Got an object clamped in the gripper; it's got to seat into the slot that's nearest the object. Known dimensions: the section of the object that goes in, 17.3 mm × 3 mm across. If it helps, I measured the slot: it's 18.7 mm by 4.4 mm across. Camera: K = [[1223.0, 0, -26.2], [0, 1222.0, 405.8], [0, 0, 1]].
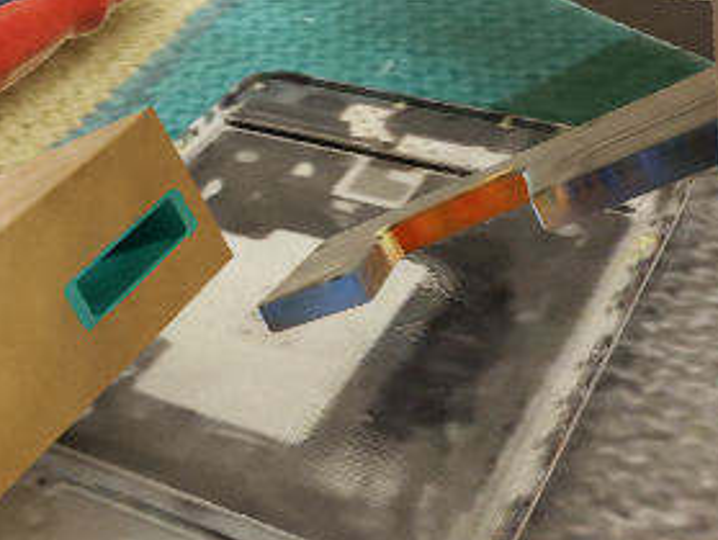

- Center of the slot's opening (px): [133, 255]
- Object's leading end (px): [286, 292]
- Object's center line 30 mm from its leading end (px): [636, 146]
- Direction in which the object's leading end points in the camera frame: [-0.69, 0.30, 0.66]
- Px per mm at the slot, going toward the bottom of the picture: 9.5
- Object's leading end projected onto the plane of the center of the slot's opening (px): [121, 334]
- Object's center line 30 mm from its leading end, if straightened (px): [631, 204]
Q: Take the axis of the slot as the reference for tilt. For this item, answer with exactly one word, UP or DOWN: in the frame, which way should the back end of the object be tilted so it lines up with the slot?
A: DOWN
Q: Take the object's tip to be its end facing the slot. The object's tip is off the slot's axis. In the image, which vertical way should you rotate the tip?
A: Up
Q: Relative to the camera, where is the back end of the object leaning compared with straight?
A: Away from the camera
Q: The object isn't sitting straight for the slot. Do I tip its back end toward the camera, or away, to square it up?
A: Toward
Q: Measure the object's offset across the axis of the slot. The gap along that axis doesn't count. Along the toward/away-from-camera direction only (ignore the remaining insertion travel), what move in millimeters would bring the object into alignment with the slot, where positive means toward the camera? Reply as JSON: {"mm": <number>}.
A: {"mm": -5.1}
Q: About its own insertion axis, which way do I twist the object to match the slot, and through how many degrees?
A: Counterclockwise, through 5 degrees.
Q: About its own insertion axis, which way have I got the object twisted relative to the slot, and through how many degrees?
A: Clockwise, through 5 degrees.
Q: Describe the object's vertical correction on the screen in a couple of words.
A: Move it up
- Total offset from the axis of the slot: 9.1 mm
